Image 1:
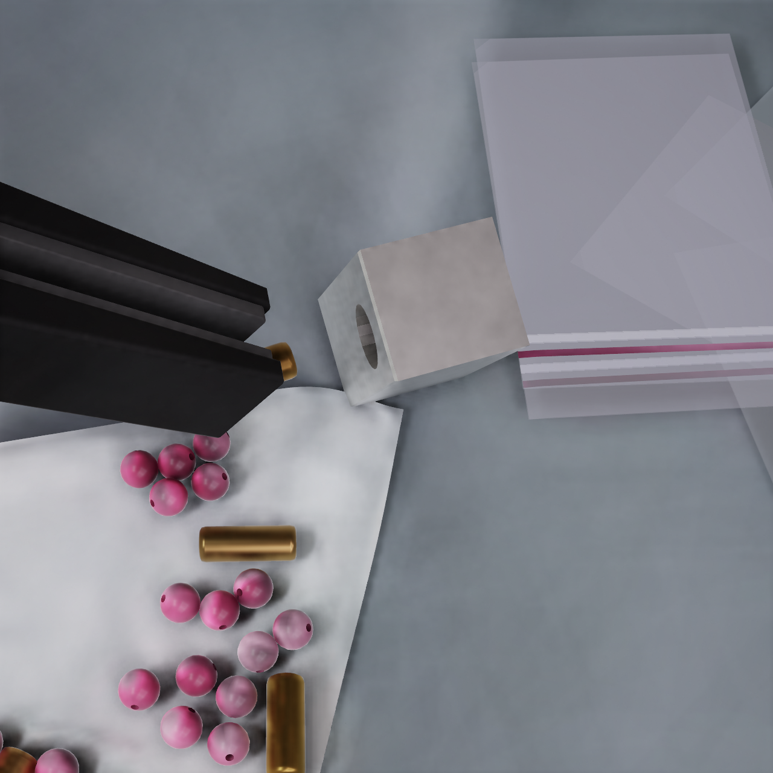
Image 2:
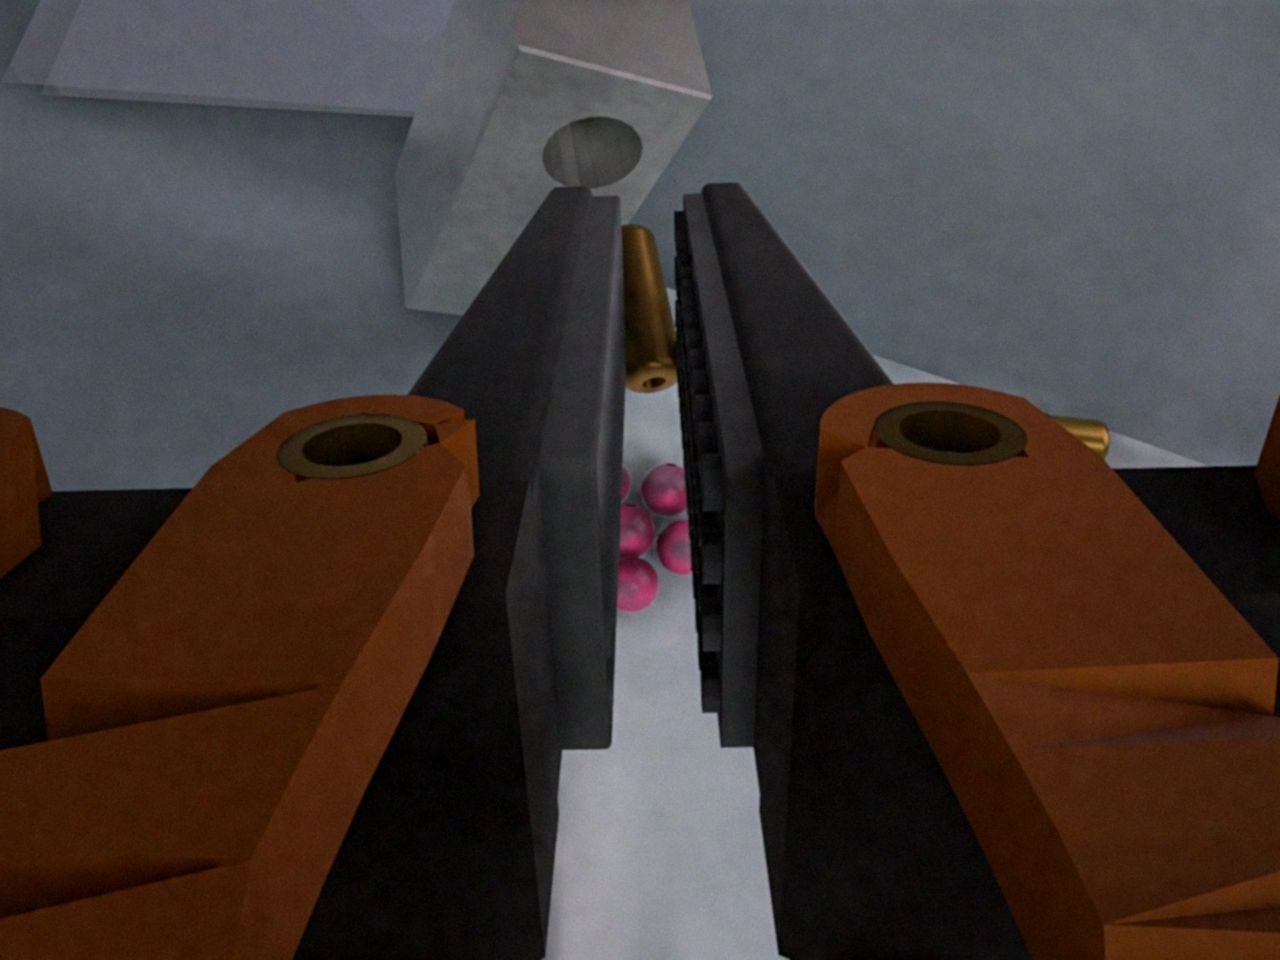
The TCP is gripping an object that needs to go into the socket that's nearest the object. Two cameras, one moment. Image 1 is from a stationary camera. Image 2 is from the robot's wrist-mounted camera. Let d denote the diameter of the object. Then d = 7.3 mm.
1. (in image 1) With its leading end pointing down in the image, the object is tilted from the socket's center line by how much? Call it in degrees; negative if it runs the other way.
-3.2
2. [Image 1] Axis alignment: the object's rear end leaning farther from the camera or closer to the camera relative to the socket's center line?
Farther
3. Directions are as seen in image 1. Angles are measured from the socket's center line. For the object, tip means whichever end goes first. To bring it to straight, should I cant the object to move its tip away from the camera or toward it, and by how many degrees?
Tip away from the camera, 3.0°
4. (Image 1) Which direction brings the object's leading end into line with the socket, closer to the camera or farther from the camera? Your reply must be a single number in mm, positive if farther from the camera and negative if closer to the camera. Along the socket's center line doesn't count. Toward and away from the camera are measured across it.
+3.0
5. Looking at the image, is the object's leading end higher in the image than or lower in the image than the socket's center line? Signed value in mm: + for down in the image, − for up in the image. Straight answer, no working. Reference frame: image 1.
+0.4
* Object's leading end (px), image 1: x=292, y=358
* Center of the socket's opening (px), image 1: x=366, y=336
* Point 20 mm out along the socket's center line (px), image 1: x=267, y=362
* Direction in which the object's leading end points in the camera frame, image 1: [0.94, -0.31, 0.16]
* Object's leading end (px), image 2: x=624, y=238
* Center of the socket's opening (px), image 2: x=592, y=154
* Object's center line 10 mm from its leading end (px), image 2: x=639, y=310
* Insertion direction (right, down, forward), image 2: [-0.16, -0.90, 0.40]
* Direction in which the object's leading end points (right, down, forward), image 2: [-0.18, -0.93, 0.33]
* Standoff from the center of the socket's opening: 15.6 mm
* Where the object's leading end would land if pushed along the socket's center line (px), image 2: x=606, y=139
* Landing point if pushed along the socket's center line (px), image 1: x=370, y=337
